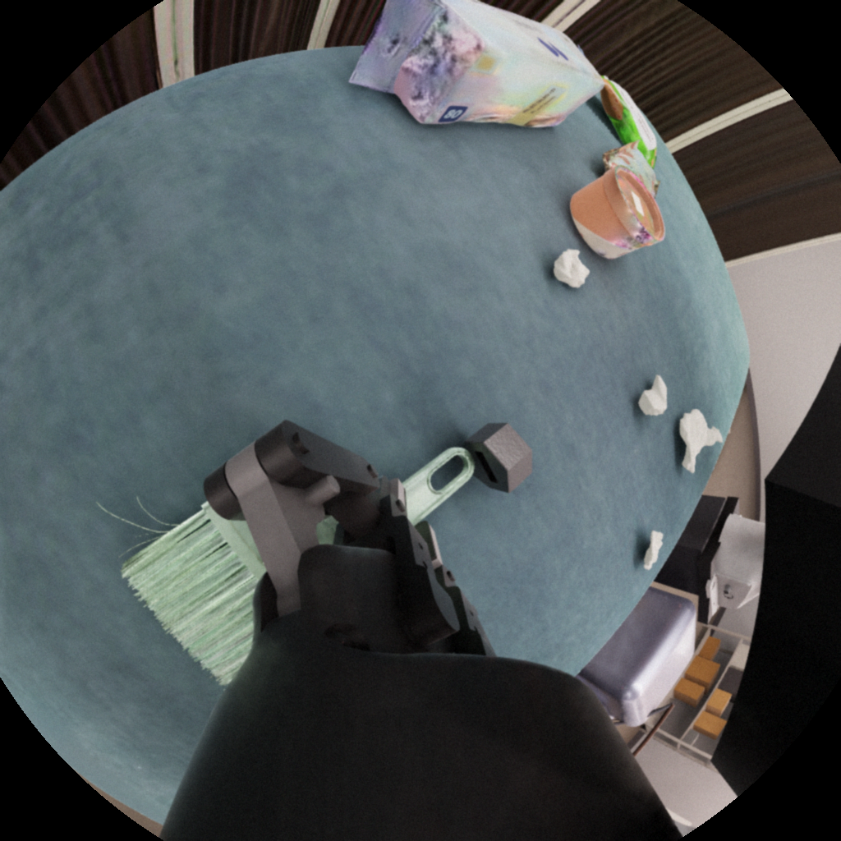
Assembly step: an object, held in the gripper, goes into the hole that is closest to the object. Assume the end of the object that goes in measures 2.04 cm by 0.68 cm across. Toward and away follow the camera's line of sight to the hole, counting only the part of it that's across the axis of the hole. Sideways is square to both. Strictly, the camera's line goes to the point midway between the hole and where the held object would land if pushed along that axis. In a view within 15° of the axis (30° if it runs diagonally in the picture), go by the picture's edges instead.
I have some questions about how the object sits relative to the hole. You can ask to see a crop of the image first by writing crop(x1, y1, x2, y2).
crop(400, 410, 530, 540)
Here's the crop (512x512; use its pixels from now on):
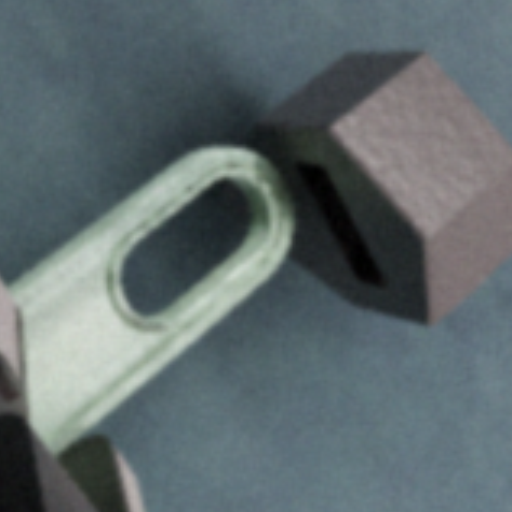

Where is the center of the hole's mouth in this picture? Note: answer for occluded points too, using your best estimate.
[341, 225]

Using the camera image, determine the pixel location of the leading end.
[274, 177]

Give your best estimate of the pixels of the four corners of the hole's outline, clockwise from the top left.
[293, 161], [323, 164], [388, 288], [358, 281]

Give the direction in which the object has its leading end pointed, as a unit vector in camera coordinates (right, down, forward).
[0.76, -0.54, 0.36]

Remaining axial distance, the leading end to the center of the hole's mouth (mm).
1.6 mm

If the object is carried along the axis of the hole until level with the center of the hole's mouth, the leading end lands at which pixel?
[282, 171]

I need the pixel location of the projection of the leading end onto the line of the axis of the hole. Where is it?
[333, 231]

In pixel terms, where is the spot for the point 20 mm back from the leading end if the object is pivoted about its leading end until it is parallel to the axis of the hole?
[167, 259]

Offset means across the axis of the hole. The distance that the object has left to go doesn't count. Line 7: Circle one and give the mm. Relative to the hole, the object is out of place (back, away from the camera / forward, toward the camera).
Back, away from the camera, 4.5 mm
